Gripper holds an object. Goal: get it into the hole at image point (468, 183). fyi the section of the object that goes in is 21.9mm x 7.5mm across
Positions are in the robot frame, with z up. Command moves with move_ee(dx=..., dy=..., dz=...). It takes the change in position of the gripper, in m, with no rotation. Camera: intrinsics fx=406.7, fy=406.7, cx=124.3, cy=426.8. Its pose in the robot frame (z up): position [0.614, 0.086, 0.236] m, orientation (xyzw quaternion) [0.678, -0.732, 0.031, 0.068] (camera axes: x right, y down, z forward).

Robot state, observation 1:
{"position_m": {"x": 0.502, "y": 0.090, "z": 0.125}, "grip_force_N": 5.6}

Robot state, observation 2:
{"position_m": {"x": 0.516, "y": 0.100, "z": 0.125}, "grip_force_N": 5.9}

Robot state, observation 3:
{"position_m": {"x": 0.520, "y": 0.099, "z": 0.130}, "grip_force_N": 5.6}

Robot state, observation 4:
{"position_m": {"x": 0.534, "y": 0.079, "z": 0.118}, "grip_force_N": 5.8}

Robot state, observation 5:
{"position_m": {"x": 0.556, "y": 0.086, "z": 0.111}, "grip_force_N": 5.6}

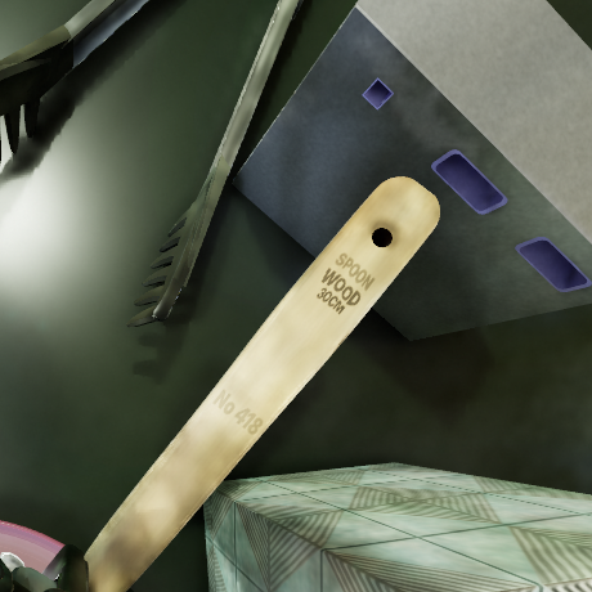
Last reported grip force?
5.6 N
